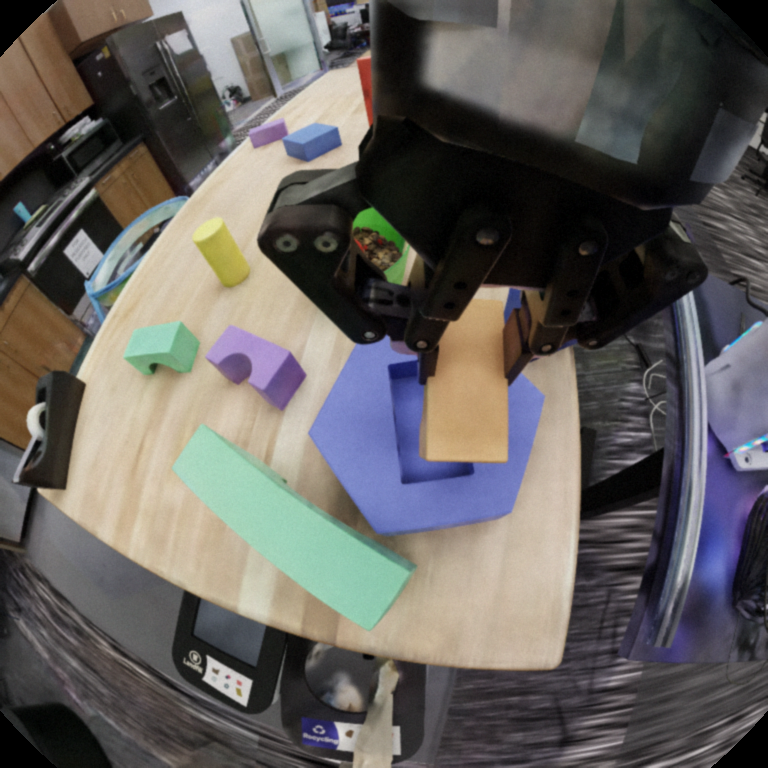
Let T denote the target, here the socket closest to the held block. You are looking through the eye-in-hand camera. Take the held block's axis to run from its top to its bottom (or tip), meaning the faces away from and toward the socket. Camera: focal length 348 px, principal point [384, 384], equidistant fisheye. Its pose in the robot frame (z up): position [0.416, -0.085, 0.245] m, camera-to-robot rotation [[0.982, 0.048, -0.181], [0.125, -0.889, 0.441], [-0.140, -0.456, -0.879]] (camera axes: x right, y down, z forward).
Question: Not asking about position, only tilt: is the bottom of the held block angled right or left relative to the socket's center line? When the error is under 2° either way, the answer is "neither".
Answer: left
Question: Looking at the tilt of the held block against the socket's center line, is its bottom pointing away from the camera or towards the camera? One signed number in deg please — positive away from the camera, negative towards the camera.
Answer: 19
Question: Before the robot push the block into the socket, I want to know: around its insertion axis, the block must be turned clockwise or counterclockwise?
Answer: Counterclockwise
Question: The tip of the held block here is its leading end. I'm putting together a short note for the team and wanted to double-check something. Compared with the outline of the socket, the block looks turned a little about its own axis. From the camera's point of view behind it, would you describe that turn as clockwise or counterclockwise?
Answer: Clockwise
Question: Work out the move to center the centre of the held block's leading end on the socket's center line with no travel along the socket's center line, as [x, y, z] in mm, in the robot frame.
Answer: [-14.6, -6.3, 0.0]
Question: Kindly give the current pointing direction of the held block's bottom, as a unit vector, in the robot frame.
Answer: [-0.15, 0.32, -0.94]
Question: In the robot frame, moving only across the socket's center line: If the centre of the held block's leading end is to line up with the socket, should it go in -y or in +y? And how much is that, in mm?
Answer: 6 mm -y
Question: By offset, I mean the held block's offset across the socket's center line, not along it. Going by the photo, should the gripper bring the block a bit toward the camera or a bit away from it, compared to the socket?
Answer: A bit toward the camera, 6 mm.
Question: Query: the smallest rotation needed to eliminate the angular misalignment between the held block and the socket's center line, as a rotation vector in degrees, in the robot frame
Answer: [-19, -9, 0]
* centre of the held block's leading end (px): [453, 389]
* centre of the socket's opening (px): [428, 415]
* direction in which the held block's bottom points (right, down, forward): [0.02, 0.14, 0.99]
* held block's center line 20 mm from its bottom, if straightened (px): [455, 372]
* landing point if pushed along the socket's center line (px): [451, 407]
